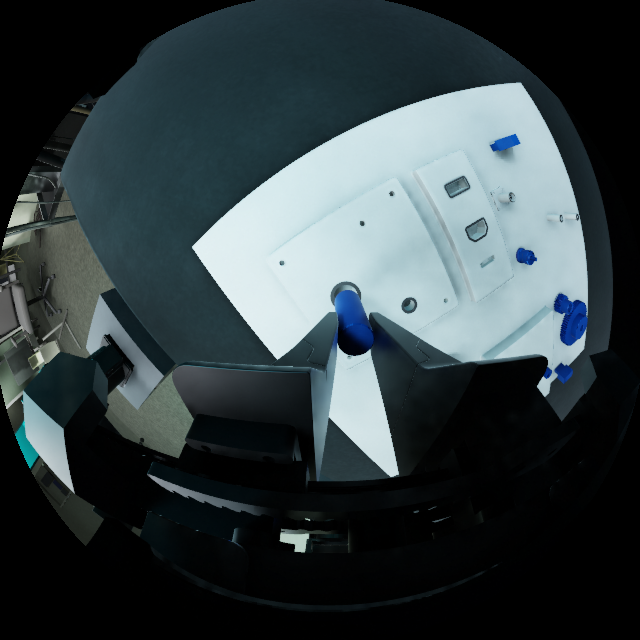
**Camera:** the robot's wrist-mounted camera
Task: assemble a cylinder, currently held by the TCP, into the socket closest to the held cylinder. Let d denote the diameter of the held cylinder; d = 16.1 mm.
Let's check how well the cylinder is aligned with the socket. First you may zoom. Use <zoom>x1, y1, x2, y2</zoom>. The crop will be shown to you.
<zoom>300, 270, 400, 370</zoom>
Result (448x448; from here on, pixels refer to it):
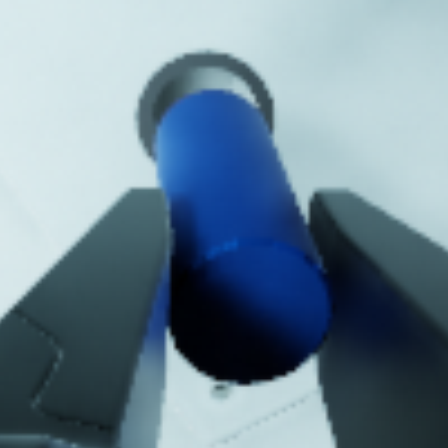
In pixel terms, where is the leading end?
[212, 143]
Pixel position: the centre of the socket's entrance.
[205, 119]
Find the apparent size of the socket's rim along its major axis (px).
107 px
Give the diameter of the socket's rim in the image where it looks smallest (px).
102 px
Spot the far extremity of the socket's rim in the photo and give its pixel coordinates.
[216, 168]
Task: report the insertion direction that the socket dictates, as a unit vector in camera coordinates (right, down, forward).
[0.05, -0.38, 0.92]
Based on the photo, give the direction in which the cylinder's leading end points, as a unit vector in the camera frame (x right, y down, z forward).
[0.04, -0.41, 0.91]
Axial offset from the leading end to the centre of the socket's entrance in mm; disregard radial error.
21 mm
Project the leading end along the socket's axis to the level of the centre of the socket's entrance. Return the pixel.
[203, 103]
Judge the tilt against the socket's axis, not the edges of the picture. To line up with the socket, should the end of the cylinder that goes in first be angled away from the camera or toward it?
away
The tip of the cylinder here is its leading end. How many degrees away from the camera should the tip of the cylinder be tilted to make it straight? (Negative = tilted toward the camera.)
1.7°
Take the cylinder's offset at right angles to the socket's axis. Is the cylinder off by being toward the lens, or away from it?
Toward the lens, 3 mm.
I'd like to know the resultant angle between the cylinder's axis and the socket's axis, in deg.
1.7°
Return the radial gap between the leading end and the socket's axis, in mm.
3 mm
